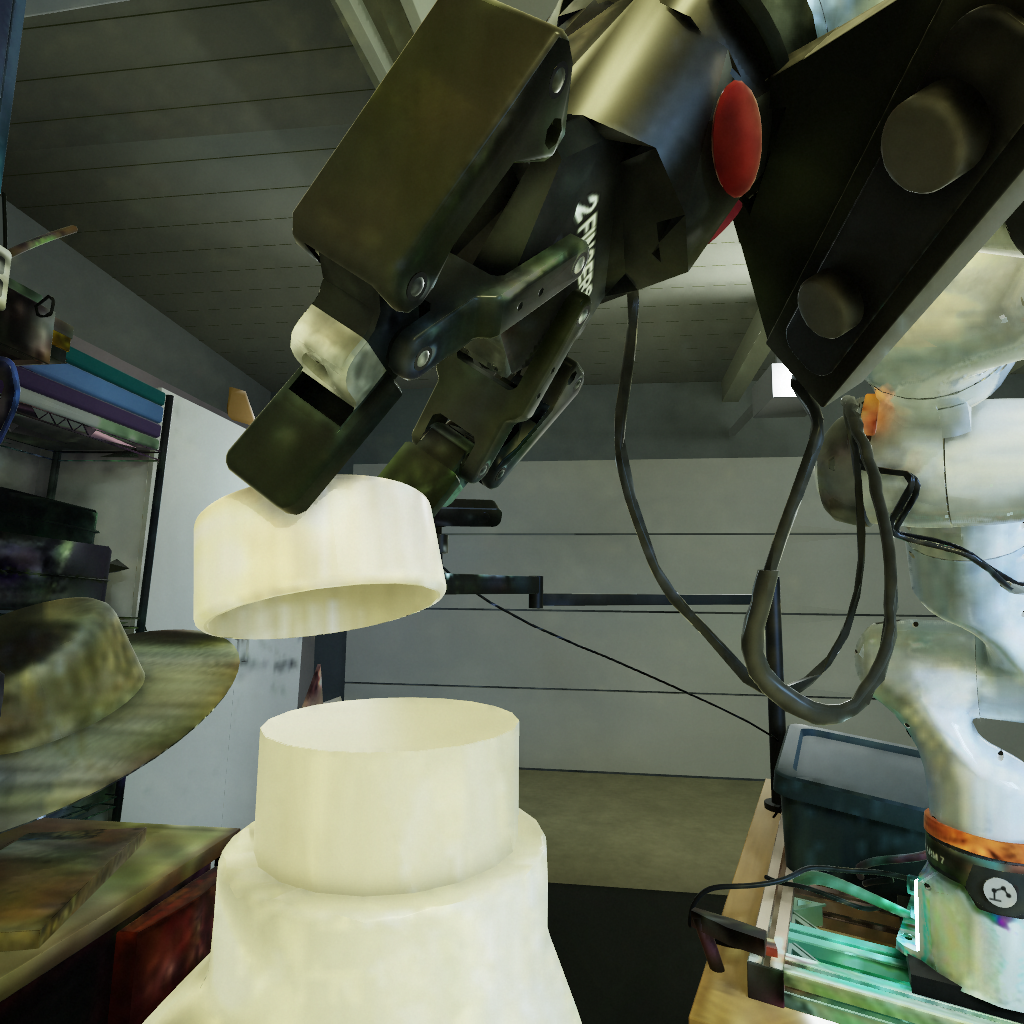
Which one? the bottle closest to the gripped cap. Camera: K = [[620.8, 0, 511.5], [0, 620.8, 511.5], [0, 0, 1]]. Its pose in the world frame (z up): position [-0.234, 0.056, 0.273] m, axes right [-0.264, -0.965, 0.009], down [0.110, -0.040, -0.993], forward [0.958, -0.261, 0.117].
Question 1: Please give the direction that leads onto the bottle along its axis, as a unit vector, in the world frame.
[0.00, 0.00, -1.00]

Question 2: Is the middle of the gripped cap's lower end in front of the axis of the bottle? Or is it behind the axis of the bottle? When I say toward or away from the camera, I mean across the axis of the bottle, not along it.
behind

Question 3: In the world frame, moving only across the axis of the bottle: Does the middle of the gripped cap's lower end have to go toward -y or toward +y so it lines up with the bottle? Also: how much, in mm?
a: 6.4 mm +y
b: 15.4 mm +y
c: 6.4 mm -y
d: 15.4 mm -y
d

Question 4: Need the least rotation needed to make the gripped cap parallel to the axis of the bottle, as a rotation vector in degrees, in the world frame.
[8, -14, 0]

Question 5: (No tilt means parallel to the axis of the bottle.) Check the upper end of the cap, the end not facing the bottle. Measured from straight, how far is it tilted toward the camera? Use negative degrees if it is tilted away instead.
-14°

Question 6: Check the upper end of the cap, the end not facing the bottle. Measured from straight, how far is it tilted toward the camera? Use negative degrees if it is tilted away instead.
-14°

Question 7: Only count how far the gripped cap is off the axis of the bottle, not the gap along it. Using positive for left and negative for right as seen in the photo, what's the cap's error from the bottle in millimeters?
+16.1 mm

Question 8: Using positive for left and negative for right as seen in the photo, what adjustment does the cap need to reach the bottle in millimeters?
-16.1 mm

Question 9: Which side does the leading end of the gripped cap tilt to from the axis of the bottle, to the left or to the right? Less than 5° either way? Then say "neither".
right

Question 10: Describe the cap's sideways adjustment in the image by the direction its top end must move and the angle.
Right, 9°

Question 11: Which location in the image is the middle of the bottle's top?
(394, 719)

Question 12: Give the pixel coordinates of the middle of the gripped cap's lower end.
(328, 614)

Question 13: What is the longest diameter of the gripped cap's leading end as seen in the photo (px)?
254 px

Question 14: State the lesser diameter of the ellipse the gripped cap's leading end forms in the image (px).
49 px

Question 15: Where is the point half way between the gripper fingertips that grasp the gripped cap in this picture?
(309, 540)

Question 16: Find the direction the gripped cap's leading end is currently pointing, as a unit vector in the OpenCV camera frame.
[0.19, 0.93, -0.30]

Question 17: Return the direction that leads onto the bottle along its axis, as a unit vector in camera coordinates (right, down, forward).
[-0.01, 0.99, -0.12]

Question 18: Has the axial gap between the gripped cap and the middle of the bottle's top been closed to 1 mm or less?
no

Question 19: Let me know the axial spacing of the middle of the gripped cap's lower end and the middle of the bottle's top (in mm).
22.0 mm

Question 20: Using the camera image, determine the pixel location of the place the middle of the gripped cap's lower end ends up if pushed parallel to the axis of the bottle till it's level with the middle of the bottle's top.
(324, 702)
